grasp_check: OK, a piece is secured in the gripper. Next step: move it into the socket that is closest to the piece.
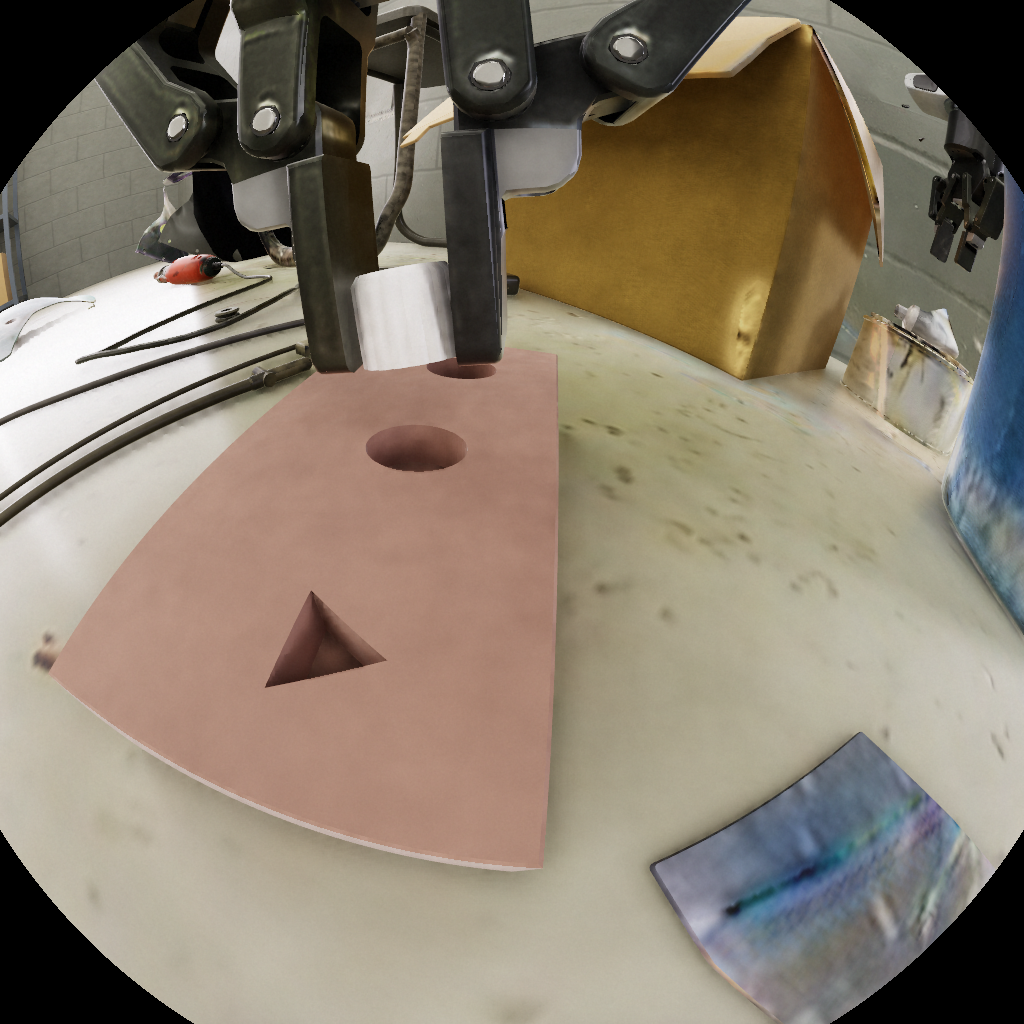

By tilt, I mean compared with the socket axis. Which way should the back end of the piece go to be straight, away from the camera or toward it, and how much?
Toward the camera, 9 degrees.
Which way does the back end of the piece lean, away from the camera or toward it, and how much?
Away from the camera, 9 degrees.
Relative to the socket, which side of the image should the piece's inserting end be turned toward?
Left
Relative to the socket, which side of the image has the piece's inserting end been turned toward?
Right
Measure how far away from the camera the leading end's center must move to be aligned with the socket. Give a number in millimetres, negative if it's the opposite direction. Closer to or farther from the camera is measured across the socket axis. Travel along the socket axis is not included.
0.3
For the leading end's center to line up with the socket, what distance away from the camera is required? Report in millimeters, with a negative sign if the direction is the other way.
0.3
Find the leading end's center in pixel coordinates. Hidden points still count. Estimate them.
x=415, y=357
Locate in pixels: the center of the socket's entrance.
x=416, y=446
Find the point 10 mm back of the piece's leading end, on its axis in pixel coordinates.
x=406, y=301
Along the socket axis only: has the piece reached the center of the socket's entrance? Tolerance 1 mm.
No
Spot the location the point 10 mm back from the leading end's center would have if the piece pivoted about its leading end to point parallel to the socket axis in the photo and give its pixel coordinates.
x=416, y=301
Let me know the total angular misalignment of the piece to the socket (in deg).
14
